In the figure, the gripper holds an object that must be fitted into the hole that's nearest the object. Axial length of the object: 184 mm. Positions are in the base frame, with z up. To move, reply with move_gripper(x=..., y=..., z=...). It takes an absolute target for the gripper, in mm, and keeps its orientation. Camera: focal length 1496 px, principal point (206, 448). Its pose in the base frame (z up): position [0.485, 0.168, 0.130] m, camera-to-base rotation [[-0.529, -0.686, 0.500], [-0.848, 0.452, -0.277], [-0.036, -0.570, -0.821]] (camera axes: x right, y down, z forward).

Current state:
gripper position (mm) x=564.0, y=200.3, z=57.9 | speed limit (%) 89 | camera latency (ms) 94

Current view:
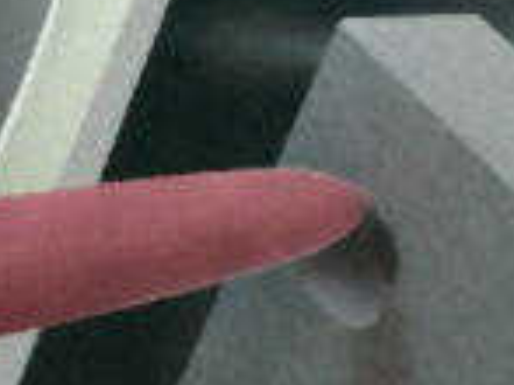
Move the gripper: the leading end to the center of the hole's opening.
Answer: move_gripper(x=563.5, y=202.0, z=51.0)
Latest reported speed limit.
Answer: 89%
